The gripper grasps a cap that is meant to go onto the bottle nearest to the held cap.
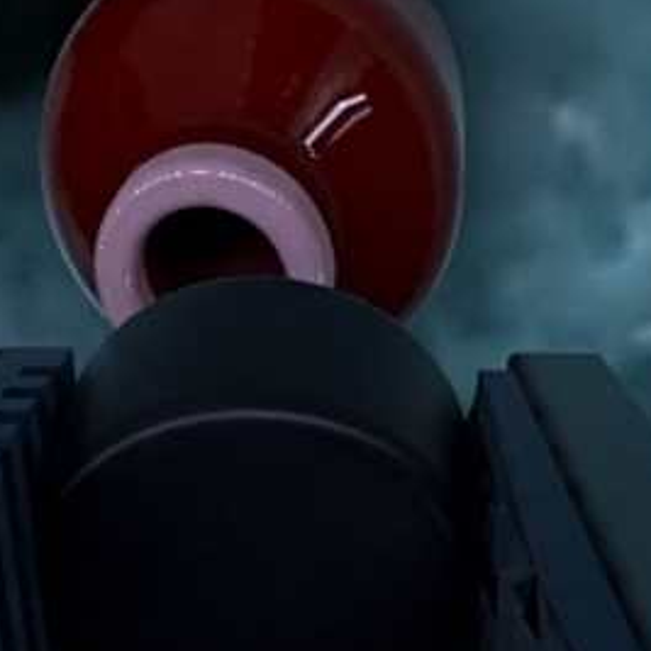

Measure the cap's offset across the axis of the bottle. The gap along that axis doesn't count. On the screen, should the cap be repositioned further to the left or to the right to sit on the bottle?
It should be repositioned further to the left.
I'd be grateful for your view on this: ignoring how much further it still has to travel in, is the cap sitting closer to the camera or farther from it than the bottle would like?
closer
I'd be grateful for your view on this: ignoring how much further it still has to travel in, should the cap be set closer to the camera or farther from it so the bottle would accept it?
farther
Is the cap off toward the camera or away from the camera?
toward the camera
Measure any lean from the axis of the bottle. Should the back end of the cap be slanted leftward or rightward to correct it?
It should be slanted leftward.
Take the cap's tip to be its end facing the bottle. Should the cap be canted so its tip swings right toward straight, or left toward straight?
Right
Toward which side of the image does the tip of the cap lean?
Left
